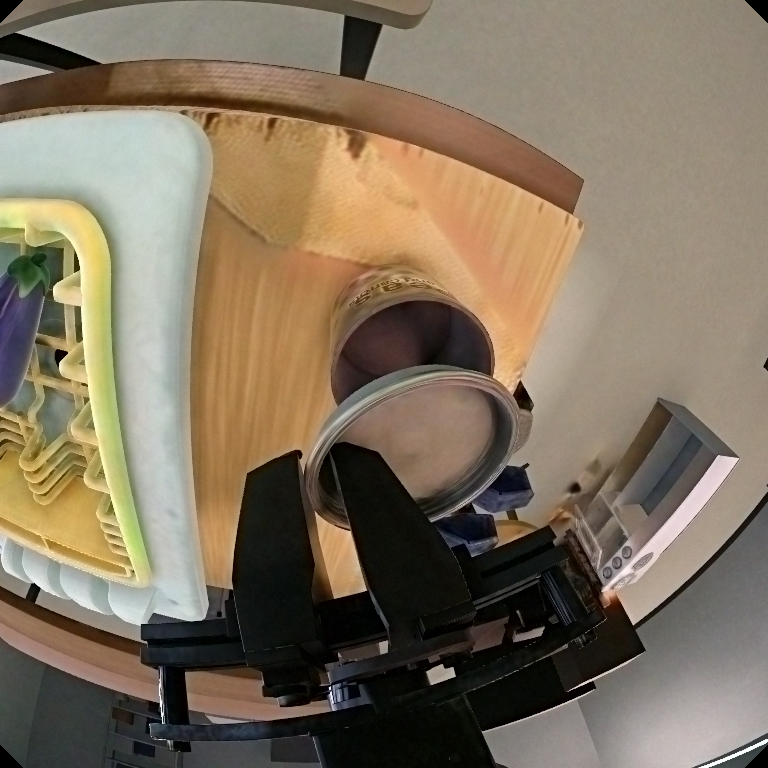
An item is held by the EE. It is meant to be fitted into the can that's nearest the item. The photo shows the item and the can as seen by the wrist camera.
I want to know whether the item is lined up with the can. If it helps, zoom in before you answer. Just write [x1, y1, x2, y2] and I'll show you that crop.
[180, 200, 540, 560]
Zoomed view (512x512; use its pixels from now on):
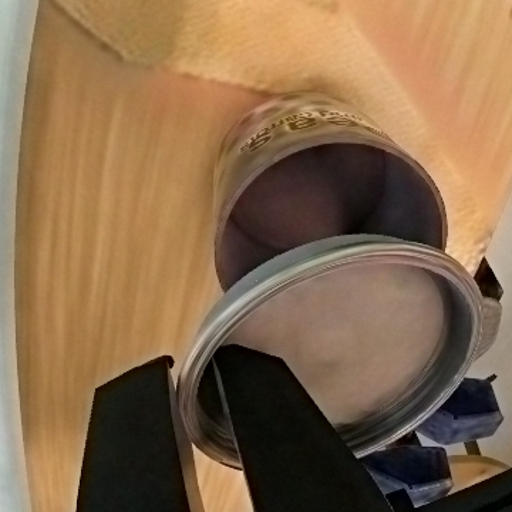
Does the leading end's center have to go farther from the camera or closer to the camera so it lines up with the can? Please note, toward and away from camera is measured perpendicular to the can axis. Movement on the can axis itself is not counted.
Closer
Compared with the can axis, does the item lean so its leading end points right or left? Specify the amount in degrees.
6.6° left
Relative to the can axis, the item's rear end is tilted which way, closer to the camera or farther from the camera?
Farther
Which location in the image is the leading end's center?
[328, 352]
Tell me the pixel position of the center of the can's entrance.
[335, 252]
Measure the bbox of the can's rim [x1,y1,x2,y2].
[222, 144, 441, 342]
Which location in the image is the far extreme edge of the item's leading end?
[353, 420]
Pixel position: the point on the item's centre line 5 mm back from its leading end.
[336, 369]
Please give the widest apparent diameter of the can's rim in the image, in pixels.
226
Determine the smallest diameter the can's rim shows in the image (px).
192
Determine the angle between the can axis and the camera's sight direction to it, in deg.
32.2
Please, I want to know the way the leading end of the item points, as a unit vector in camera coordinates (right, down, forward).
[-0.28, -0.57, 0.77]
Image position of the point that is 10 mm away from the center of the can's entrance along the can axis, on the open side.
[344, 273]
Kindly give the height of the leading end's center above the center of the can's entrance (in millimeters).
33.8
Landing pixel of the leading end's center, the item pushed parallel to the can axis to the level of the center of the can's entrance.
[303, 268]
